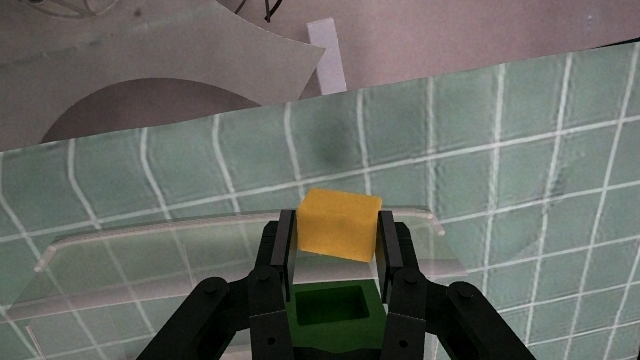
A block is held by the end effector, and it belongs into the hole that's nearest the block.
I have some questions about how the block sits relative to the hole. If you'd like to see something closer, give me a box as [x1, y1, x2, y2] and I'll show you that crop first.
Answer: [200, 130, 420, 350]
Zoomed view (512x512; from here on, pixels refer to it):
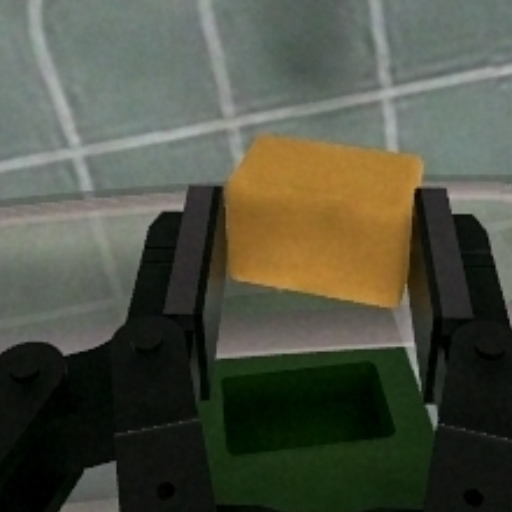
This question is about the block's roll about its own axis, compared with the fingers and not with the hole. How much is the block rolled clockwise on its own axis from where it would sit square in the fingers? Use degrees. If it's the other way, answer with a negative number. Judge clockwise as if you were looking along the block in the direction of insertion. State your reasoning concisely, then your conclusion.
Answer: Across its leading end, its midline runs from (244, 251) to (408, 279)
Square in the fingers, that would run from (240, 264) to (409, 266)
So it's rolled about 15° clockwise
So: 15
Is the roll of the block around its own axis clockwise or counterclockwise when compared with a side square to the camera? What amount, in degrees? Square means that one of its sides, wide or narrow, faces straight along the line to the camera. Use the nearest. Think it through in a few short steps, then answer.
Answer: Across its leading end, its midline runs from (244, 251) to (408, 279)
Square to the camera, that would run from (240, 263) to (409, 267)
So it's rolled about 14° clockwise
So: clockwise, 14°
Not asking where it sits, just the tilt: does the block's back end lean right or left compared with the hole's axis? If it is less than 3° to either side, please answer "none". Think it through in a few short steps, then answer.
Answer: Leading end at (324, 265)
20 mm back along its center line: (325, 184)
If it were straight, that would be at (323, 185)
The difference has a component of 2.3 px right
At about 4.97 px/mm, that's 2.3 / 4.97 = 0.5 mm
Its back end leans asin(0.5 / 20) = 1° that way, so its leading end points left
So: none
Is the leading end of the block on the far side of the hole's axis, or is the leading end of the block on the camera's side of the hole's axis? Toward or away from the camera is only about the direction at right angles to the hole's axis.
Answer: far side
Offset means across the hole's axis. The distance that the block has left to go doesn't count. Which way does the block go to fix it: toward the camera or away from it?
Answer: Toward the camera, 5.1 mm.
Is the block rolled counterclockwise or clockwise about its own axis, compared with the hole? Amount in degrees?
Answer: clockwise, 24°
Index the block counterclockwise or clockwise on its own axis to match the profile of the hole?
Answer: counterclockwise
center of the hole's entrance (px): (305, 405)
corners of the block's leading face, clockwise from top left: (260, 223), (417, 249), (399, 313), (227, 282)
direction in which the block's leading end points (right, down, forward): [0.01, 0.89, 0.46]
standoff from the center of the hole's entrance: 35.3 mm
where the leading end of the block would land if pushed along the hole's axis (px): (325, 388)
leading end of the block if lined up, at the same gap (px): (301, 280)
